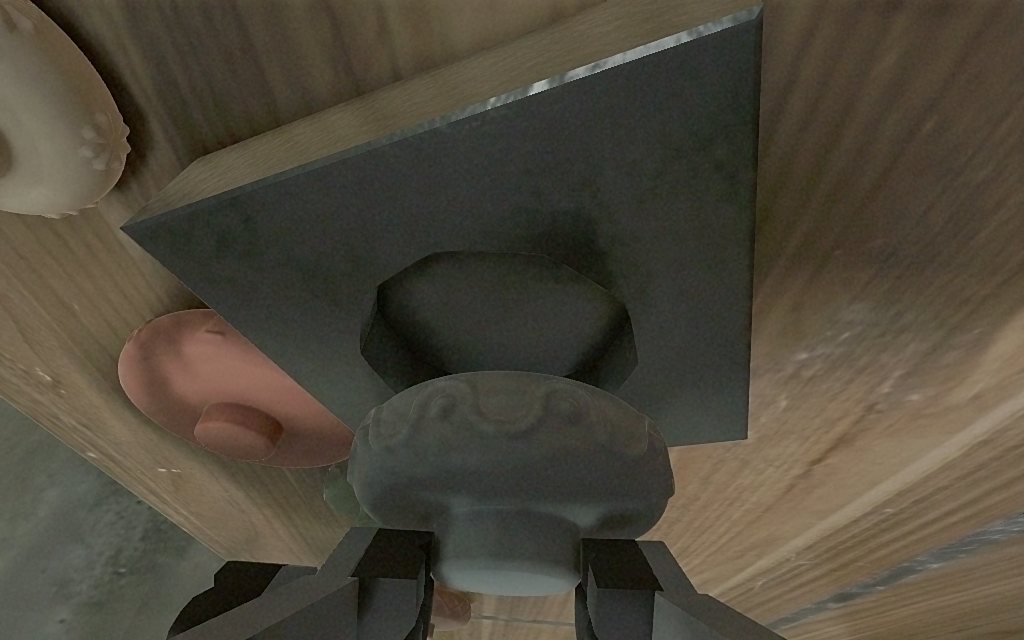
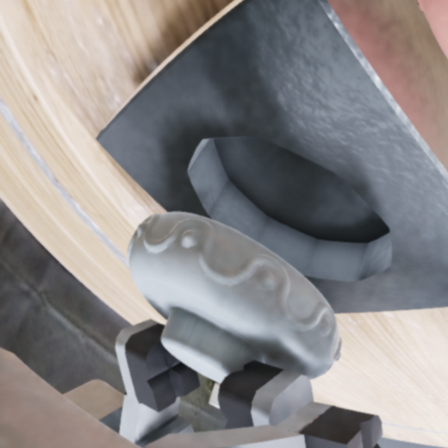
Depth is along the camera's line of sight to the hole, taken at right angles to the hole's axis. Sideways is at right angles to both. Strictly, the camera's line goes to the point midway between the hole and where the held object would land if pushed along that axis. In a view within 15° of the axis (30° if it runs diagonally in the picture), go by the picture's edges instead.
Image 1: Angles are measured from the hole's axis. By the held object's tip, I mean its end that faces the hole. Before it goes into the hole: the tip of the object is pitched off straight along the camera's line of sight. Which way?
Toward the lens

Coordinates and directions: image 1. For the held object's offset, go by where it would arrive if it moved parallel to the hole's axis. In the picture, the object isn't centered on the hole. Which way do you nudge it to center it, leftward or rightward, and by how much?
Leftward, 5.0 mm

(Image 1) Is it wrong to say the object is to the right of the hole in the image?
No
